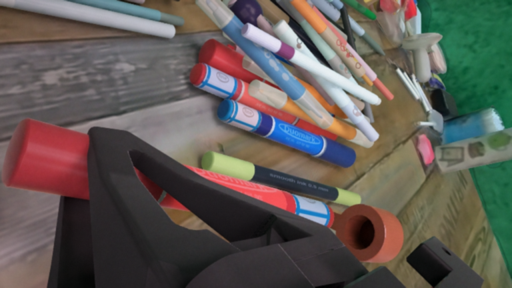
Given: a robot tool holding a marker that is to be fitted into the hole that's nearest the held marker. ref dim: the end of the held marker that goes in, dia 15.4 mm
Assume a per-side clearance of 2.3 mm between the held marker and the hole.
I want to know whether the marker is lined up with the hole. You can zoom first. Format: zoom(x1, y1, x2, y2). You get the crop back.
zoom(260, 128, 420, 288)
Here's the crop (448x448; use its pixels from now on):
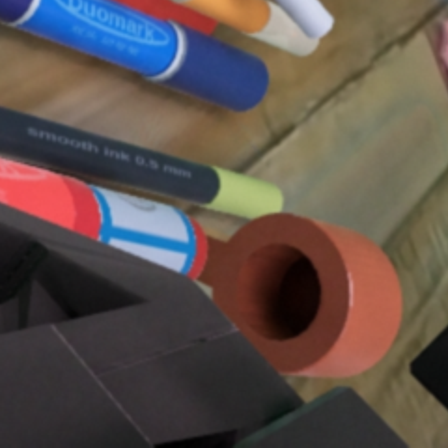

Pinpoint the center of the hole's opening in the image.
(277, 291)

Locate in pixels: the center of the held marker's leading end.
(179, 250)

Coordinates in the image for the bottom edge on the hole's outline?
(271, 340)

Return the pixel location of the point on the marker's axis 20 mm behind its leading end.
(112, 236)

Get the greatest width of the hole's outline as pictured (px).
97

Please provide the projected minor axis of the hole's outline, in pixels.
84

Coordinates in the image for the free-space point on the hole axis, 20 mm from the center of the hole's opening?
(223, 282)

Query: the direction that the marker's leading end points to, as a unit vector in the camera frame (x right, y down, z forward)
[0.71, 0.25, 0.65]

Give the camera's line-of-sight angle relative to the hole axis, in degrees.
31.1

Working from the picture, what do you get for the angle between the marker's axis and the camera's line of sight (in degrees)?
36.5

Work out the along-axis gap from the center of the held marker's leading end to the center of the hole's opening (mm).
36.0

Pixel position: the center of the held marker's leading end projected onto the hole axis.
(176, 274)

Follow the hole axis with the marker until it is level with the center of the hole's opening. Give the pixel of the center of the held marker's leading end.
(280, 270)

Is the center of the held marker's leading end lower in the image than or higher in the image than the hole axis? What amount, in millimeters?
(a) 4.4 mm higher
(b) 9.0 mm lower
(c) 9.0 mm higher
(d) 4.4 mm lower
a

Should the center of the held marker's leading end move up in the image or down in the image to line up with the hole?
Down

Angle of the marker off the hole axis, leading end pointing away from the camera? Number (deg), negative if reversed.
-0.3
